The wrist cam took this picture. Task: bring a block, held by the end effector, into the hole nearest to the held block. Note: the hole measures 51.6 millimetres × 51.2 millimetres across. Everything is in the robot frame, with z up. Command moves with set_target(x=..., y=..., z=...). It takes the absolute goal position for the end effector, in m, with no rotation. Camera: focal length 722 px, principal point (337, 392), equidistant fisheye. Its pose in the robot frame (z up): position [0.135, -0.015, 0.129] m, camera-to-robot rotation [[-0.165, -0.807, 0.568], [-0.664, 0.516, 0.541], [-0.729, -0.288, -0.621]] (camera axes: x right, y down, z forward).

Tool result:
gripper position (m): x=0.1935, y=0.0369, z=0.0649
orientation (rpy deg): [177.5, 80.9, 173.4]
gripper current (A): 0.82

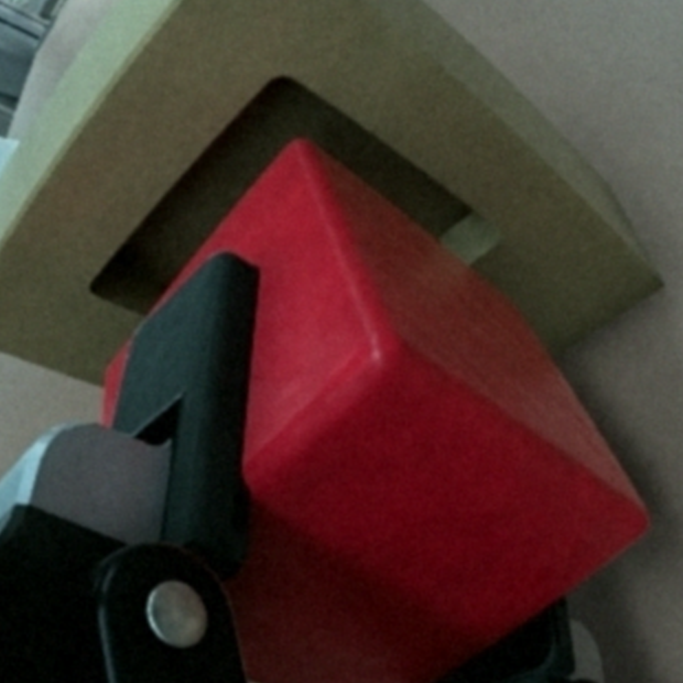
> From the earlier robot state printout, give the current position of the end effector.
x=0.1935, y=0.0369, z=0.0649
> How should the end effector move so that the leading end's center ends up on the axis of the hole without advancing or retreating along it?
set_target(x=0.1934, y=0.0347, z=0.0685)
